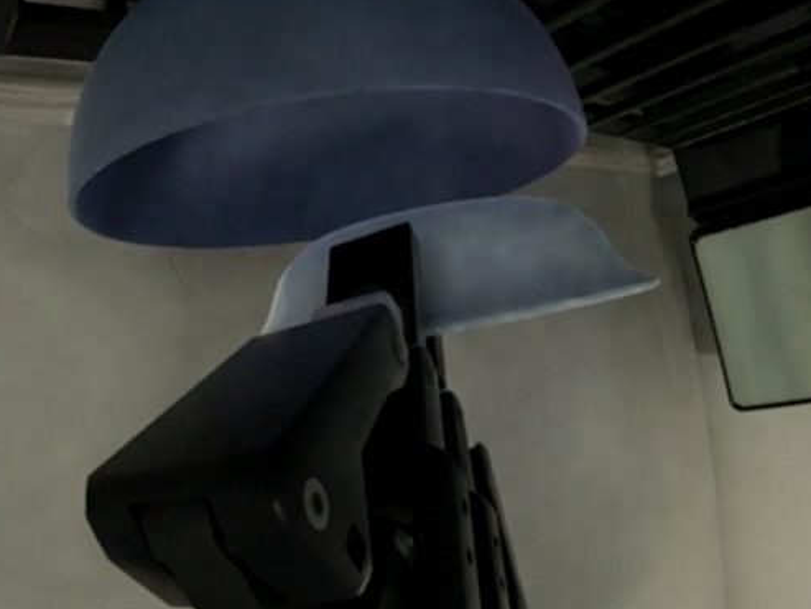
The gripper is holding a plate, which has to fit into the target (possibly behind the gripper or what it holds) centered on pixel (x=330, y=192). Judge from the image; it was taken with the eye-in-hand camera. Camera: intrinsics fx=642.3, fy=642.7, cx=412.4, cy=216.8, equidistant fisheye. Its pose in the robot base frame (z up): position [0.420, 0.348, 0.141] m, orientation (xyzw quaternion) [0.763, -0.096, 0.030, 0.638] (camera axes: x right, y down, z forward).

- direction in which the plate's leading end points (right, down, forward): [-0.17, -0.97, 0.15]
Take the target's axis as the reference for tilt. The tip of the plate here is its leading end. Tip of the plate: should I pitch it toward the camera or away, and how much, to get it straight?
Away, 2°
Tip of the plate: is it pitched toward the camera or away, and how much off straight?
Toward, 2°
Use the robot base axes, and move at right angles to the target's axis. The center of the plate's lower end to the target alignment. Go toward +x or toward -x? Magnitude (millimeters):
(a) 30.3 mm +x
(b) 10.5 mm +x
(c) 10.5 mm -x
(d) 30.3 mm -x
d
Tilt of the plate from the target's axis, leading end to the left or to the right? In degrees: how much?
0°
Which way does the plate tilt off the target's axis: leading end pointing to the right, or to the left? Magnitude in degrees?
0°
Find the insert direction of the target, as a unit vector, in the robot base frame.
[0.00, 0.00, -1.00]
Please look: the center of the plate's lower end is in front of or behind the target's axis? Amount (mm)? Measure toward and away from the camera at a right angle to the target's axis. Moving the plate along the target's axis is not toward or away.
behind, 4.9 mm
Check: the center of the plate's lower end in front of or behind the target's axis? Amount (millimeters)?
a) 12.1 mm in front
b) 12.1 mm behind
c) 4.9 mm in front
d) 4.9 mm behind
d
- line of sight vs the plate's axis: 82°
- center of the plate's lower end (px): [431, 221]
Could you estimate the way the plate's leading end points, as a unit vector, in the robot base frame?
[0.00, 0.03, -1.00]
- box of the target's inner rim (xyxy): [74, 90, 580, 245]
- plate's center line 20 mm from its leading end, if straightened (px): [442, 280]
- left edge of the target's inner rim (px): [101, 232]
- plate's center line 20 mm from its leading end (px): [442, 280]
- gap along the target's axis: 14.0 mm
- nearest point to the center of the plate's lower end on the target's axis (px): [336, 234]
